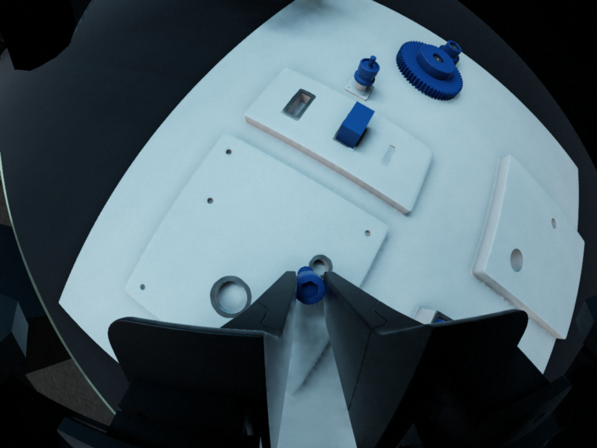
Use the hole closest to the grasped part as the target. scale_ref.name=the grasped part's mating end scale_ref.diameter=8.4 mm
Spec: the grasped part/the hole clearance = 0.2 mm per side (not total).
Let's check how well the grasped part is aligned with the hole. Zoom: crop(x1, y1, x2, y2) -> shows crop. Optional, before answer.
crop(250, 220, 350, 320)
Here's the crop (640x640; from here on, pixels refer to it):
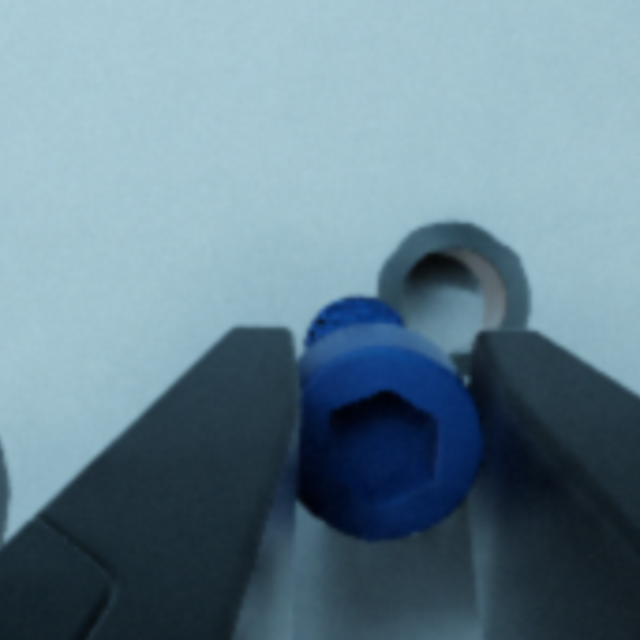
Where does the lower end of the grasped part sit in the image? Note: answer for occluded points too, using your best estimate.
(356, 345)
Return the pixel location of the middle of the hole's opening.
(454, 300)
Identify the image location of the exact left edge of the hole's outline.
(399, 300)
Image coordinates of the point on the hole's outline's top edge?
(453, 246)
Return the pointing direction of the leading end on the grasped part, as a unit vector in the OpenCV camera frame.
[-0.03, -0.02, 1.00]
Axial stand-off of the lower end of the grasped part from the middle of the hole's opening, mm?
Hard to tell from nearly end-on: about 0 to 10 mm. A look from the side would settle it.
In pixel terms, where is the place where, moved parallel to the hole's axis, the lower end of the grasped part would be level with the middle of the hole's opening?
(352, 345)
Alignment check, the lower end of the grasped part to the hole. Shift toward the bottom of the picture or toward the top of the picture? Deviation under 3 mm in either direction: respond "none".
up
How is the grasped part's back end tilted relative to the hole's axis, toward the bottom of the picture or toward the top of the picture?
down
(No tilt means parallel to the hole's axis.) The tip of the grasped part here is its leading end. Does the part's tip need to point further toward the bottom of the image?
Yes
